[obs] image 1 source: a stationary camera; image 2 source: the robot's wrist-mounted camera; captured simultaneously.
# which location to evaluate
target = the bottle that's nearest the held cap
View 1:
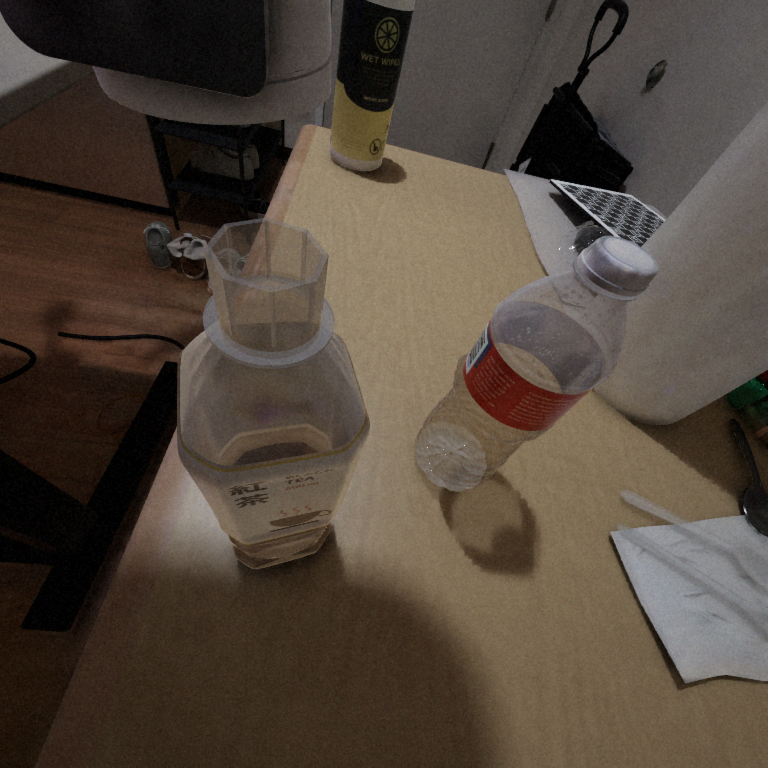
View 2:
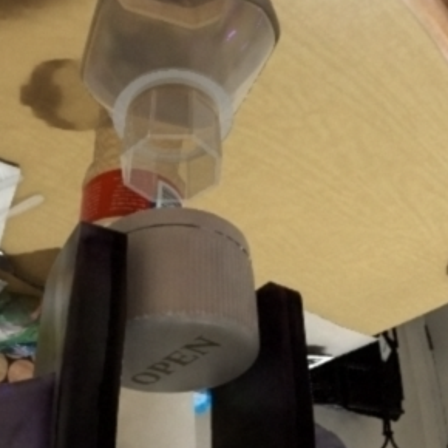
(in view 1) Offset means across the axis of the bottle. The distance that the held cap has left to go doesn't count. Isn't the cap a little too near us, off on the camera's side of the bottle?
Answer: Yes
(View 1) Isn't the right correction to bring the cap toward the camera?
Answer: No
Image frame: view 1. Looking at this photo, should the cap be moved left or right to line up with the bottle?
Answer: It should be moved right.
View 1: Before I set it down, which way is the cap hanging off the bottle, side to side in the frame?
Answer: Left
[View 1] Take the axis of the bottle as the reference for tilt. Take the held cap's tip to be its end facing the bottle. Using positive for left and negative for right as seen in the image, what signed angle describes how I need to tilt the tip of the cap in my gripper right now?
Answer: 6°
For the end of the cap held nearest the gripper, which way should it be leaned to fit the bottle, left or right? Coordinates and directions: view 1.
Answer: right
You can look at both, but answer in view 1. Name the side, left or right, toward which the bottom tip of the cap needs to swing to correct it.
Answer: left
